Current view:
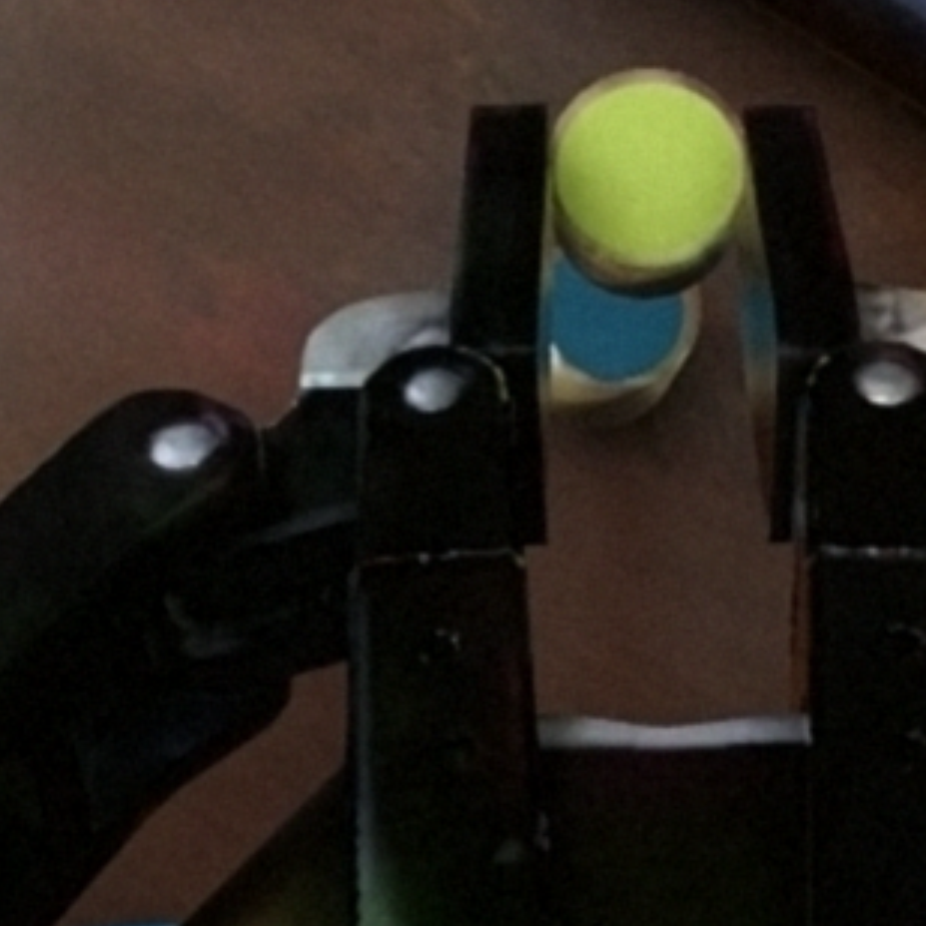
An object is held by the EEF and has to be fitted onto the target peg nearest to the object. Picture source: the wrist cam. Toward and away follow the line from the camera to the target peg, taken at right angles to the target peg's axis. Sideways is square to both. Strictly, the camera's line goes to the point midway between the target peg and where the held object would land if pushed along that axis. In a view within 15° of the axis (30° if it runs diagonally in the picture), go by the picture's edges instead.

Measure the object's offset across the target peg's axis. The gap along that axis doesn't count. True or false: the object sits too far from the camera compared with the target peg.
True
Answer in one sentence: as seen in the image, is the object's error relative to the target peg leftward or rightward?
Its error is leftward.
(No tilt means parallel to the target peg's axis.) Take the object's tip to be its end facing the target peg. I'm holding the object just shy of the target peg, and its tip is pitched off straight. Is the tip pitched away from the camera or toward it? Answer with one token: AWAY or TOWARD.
AWAY
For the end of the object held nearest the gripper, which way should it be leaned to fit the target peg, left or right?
right
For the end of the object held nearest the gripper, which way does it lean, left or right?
left
